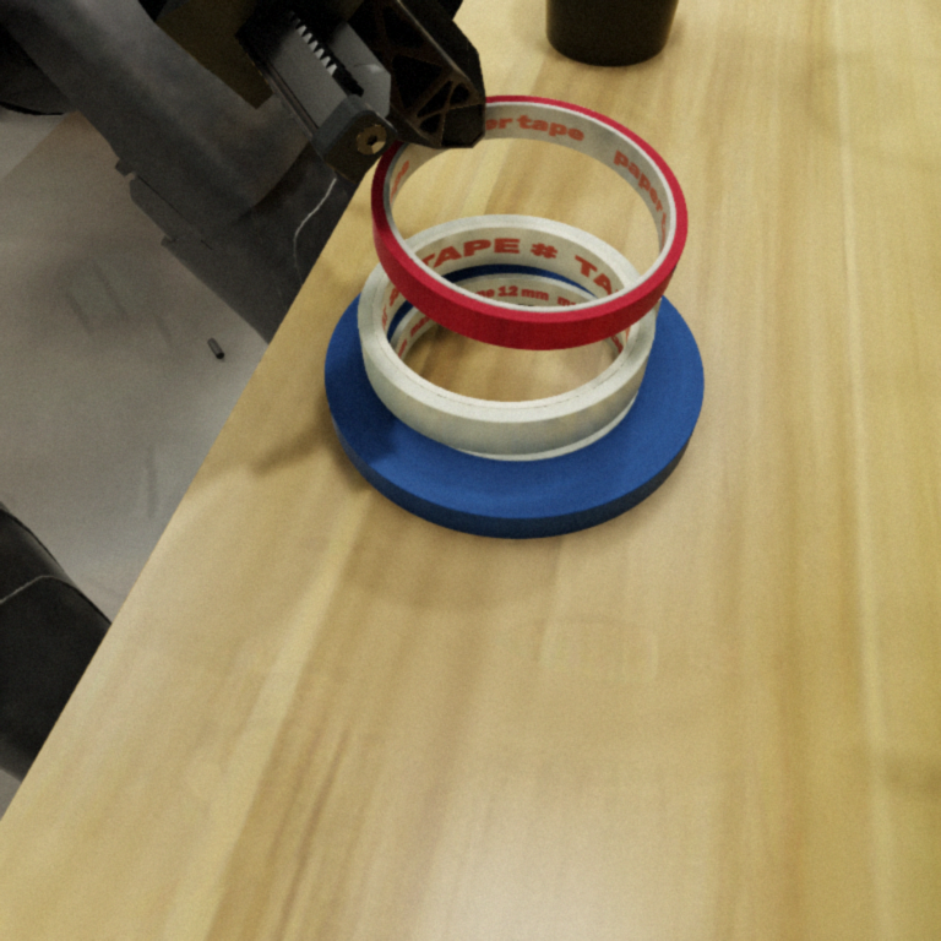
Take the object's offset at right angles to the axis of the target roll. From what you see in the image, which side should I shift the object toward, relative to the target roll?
The left
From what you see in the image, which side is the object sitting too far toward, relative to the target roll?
The right
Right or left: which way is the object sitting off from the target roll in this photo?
right
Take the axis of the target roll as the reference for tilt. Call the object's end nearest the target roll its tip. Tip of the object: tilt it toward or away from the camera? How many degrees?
Toward, 7°
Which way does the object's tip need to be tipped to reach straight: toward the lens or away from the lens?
Toward the lens, by 7°.
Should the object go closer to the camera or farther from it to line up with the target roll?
Closer
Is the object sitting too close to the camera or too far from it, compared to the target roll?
Too far
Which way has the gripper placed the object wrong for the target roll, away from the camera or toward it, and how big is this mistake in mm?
Away from the camera, 5.8 mm.
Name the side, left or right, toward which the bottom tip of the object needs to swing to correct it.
right
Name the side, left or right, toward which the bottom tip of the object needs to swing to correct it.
right
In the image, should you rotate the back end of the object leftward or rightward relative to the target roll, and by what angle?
Leftward, 5°
